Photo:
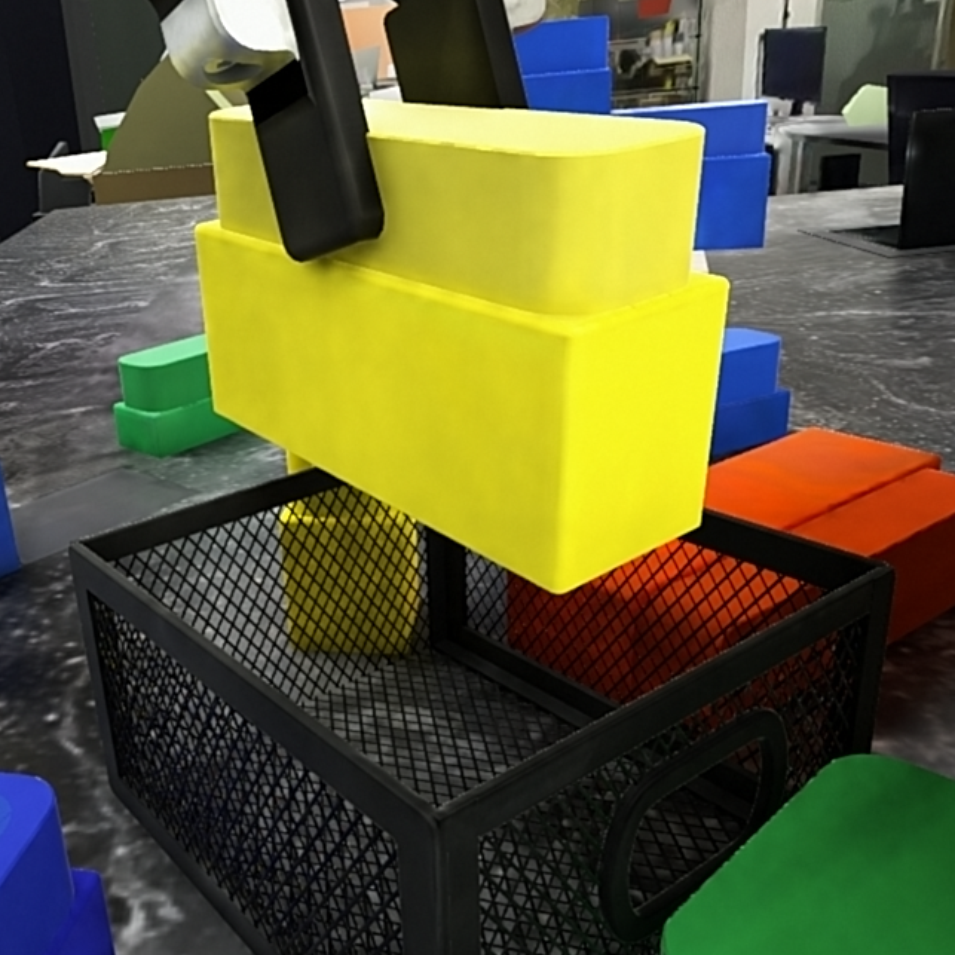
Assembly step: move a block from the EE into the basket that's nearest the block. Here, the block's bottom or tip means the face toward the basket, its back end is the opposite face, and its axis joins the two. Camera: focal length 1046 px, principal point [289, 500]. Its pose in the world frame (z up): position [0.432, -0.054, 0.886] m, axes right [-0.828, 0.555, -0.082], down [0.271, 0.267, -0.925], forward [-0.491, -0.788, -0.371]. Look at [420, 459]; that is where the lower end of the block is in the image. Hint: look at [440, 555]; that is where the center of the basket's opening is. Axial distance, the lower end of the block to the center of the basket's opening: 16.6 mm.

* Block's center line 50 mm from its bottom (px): [415, 170]
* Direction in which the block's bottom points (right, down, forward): [0.07, 0.89, 0.45]
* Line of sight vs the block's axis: 65.4°
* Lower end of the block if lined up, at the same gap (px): [437, 468]
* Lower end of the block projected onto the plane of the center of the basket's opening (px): [423, 543]
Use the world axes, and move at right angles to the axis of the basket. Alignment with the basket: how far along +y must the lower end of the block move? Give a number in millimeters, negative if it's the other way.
5.8
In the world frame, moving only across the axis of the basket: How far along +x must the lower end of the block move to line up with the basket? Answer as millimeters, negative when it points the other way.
1.1
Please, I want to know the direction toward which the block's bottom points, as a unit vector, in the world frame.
[-0.04, -0.07, -1.00]
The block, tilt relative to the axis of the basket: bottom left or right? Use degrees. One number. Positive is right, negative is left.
-1.1
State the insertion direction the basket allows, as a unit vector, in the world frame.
[0.00, 0.00, -1.00]
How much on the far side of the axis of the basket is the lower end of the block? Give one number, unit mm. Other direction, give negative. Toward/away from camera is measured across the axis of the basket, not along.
5.2
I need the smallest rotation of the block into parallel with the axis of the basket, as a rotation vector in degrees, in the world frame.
[4, -2, 0]
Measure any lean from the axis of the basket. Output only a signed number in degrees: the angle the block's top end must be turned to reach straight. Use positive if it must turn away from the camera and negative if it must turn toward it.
4.6
